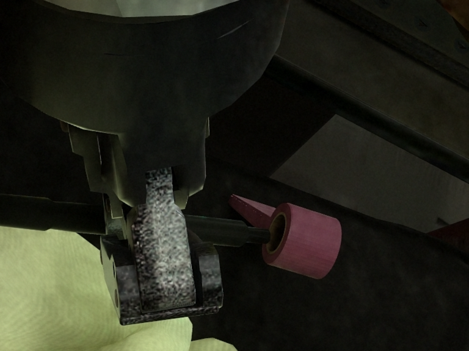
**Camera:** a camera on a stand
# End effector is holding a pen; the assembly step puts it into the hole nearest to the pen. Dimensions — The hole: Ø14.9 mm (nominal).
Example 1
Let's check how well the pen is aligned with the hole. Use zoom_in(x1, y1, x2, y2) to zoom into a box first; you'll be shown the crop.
zoom_in(190, 180, 310, 300)
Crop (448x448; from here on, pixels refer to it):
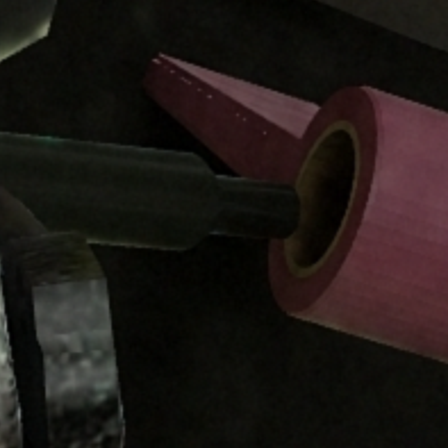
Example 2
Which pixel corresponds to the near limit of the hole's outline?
[347, 206]
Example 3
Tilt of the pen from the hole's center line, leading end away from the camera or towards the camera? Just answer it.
Away
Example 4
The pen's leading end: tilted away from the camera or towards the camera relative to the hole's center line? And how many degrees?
Away, 19 degrees
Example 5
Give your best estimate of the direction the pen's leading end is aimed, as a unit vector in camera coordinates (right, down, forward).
[0.78, 0.11, 0.61]
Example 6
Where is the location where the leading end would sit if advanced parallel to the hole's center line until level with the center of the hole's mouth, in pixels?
[303, 218]
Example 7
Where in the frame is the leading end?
[282, 211]
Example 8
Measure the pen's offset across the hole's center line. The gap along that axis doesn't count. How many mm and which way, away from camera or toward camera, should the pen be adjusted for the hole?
3 mm toward the camera.
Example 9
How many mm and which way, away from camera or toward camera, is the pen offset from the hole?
3 mm away from the camera.
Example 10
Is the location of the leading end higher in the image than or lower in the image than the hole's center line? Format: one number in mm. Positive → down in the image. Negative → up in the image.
2
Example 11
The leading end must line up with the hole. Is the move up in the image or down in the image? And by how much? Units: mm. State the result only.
Up, 2 mm
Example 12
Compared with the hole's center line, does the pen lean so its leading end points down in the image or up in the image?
Up
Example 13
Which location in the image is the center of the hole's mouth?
[321, 198]
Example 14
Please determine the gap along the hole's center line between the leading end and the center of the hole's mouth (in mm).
3 mm
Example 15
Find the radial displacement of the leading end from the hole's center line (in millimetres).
4 mm
